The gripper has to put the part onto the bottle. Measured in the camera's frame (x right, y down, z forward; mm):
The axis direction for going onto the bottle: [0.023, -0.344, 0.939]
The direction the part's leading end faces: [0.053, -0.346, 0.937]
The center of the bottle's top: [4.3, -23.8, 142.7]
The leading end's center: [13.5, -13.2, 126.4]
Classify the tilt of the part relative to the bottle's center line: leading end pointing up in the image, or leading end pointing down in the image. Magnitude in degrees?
up, 0.2 degrees
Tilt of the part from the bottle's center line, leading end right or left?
right
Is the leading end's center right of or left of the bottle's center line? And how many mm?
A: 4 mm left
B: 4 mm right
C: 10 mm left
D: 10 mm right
D
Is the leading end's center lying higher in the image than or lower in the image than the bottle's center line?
lower
